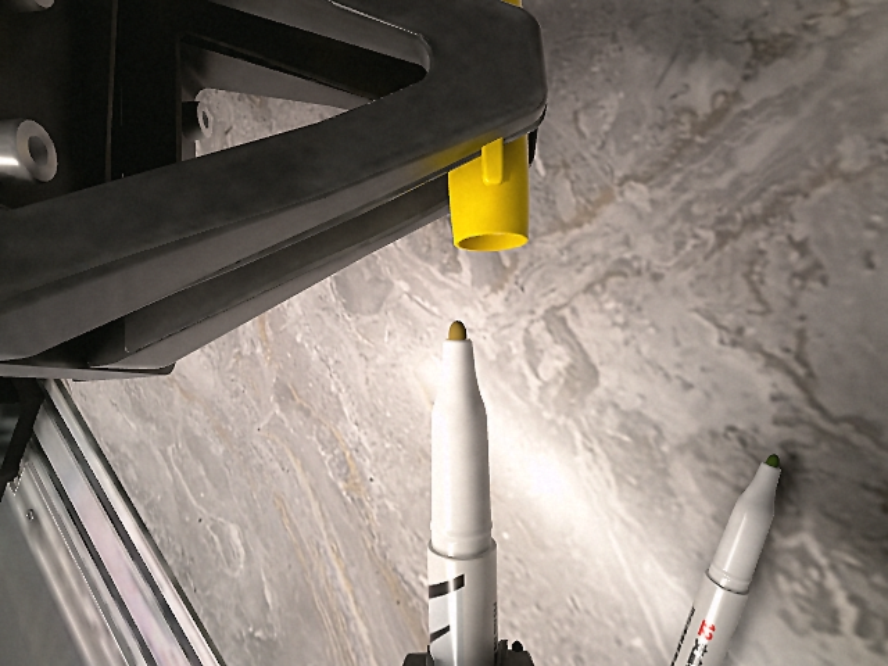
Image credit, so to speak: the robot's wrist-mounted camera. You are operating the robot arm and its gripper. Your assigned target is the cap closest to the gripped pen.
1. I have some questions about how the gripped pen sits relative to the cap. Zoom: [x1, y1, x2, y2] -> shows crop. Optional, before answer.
[290, 170, 690, 570]
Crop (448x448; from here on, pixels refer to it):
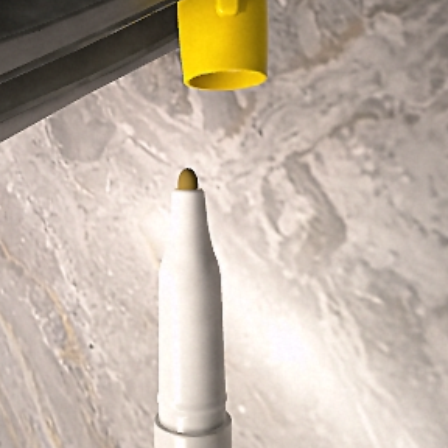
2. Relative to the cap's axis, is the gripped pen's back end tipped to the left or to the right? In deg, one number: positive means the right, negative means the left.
-1
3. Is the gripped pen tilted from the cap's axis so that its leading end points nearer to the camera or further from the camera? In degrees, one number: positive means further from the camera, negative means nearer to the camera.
-11
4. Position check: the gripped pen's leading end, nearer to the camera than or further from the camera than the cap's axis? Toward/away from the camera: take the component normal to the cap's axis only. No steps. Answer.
nearer
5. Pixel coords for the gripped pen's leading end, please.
[187, 167]
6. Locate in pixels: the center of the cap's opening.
[225, 81]
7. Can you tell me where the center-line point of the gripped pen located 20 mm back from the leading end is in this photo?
[190, 324]
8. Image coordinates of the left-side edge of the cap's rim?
[189, 82]
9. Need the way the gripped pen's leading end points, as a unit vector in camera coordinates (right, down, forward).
[-0.02, -1.00, -0.10]
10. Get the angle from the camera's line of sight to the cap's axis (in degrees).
76 deg
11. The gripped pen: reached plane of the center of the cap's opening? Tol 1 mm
no
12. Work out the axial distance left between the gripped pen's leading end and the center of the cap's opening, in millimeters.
11.6 mm
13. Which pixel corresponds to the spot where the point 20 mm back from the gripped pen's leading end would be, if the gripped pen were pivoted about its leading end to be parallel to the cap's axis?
[193, 331]
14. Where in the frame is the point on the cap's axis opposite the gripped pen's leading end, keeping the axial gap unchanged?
[229, 168]
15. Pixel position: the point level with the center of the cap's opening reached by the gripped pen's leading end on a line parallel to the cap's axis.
[184, 76]
